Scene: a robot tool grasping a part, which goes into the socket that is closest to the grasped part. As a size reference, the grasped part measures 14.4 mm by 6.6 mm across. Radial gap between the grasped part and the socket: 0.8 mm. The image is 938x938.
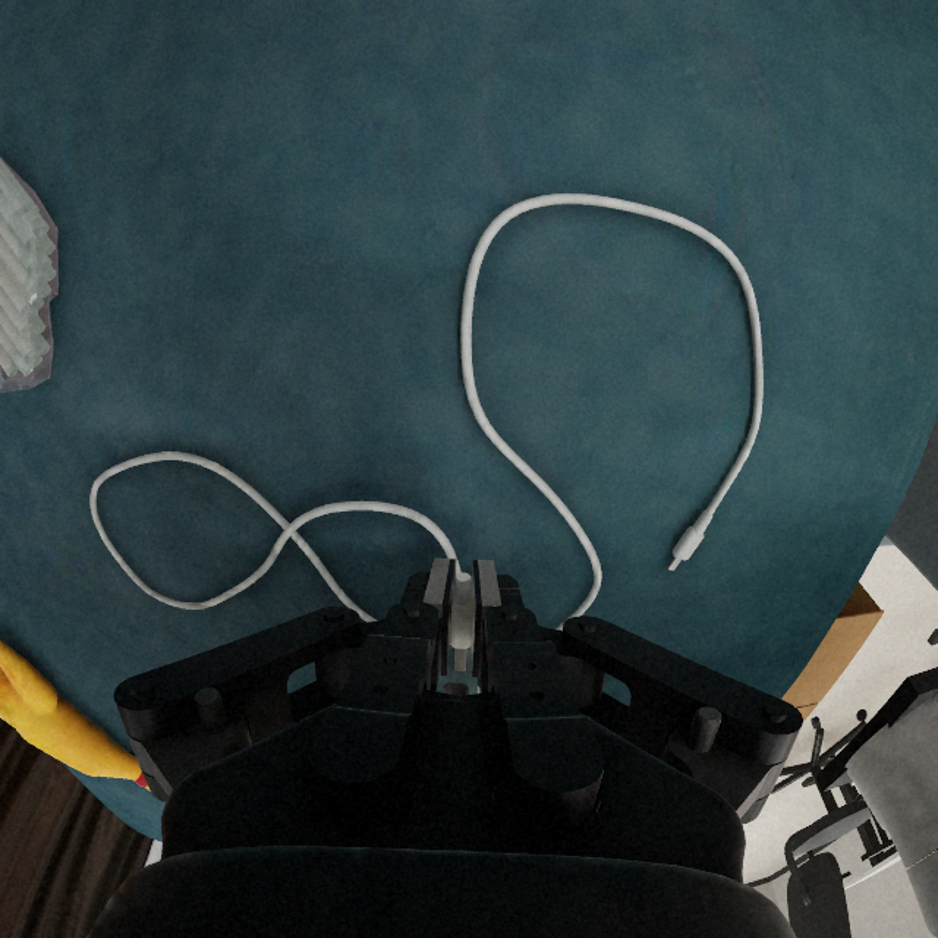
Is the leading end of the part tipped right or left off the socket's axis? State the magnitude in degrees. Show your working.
Leading end at [460, 657]
30 mm back along its center line: [462, 593]
If it were straight, that would be at [469, 593]
The difference has a component of 7.1 px left
At about 3.37 px/mm, that's 7.1 / 3.37 = 2.1 mm
Its rear end leans asin(2.1 / 30) = 4° that way, so its leading end points right
Answer: right, 4 degrees
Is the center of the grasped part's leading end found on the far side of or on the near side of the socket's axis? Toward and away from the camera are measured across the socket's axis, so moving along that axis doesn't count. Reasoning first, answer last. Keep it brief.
Leading end at [460, 657], socket at [456, 702]
Gap along the axis ≈ 13.9 mm
Pushed straight in, it lands at [456, 680]
Its miss has a component of 21.3 px to the far side
Scale that way ≈ 2.24 px/mm
Offset = 21.3 / 2.24 = 9.5 mm
Answer: far side
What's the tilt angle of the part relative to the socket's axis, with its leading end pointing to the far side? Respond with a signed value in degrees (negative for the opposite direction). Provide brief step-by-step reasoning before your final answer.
If it were straight, the part would be seen about 40° from end-on
It's seen about 39° from end-on
Its rear end leans 40 - 39 = 1° to the near side, so its leading end points to the far side
Answer: 1
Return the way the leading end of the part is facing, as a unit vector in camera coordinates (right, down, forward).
[-0.03, 0.88, 0.48]
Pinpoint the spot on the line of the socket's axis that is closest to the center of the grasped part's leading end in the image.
[459, 679]
